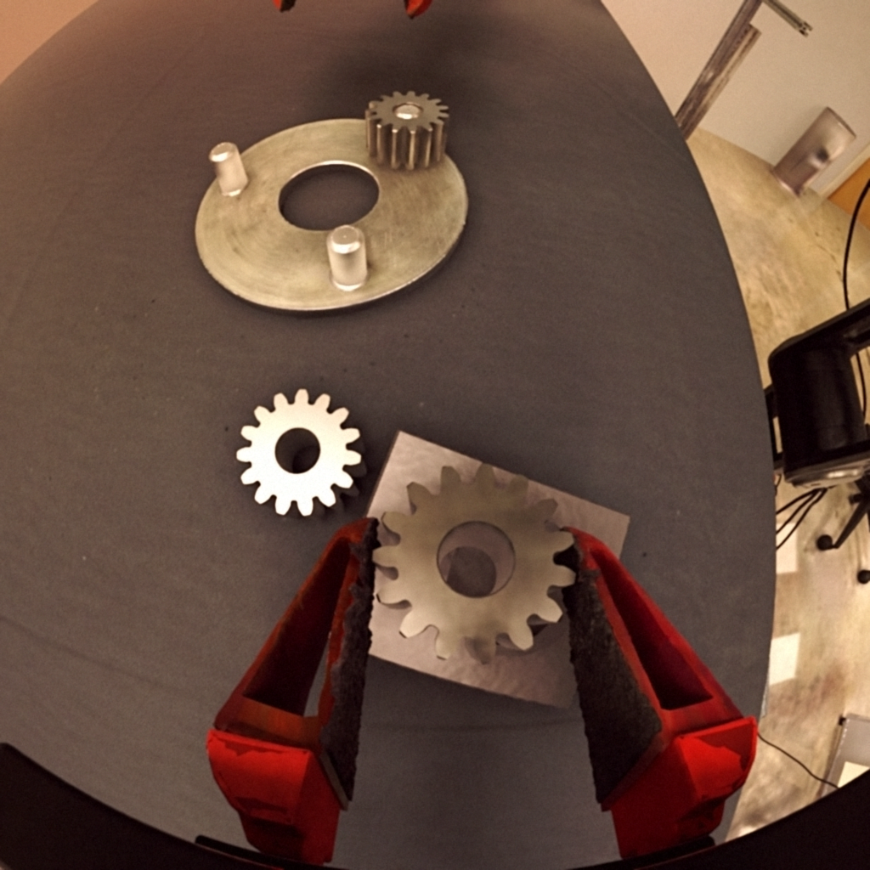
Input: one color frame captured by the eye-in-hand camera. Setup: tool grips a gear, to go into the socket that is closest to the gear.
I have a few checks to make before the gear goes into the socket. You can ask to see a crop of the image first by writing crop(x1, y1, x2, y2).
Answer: crop(260, 340, 690, 770)
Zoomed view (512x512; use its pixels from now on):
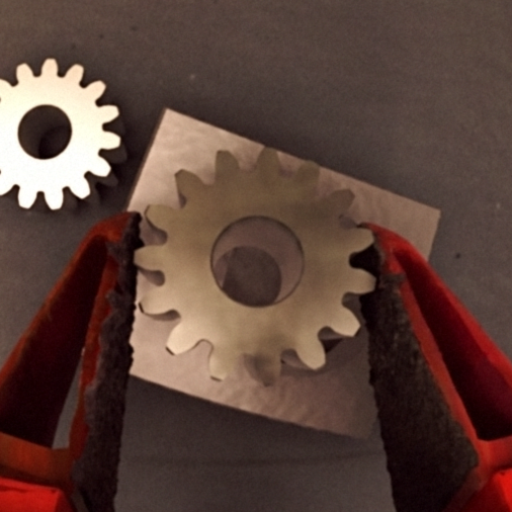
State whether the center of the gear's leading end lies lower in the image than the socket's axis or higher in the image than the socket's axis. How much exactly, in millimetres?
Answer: 4.7 mm higher
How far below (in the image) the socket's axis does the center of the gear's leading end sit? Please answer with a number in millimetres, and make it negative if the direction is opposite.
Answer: -4.7
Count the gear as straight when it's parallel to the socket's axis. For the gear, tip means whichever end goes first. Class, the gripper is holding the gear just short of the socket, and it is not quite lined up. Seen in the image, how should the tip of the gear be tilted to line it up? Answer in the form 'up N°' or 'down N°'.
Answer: up 11°
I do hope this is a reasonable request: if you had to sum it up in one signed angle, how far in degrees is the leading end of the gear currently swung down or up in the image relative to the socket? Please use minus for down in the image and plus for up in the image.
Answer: -11°
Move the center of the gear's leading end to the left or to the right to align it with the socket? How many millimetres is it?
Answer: 18.0 mm right
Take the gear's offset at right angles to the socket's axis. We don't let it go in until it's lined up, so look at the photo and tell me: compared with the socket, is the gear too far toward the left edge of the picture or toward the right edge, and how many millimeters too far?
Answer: Toward the left edge, 18.0 mm
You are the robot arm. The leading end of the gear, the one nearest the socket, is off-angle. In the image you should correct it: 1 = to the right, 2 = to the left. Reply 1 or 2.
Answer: 2
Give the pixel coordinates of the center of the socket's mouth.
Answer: (308, 293)
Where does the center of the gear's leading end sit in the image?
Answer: (246, 280)
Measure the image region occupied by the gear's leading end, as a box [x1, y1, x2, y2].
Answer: [147, 187, 341, 376]
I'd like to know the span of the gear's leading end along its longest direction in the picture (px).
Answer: 194
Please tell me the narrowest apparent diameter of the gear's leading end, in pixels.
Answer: 188
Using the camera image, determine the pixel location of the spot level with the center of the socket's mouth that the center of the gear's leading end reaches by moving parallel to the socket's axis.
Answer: (236, 276)
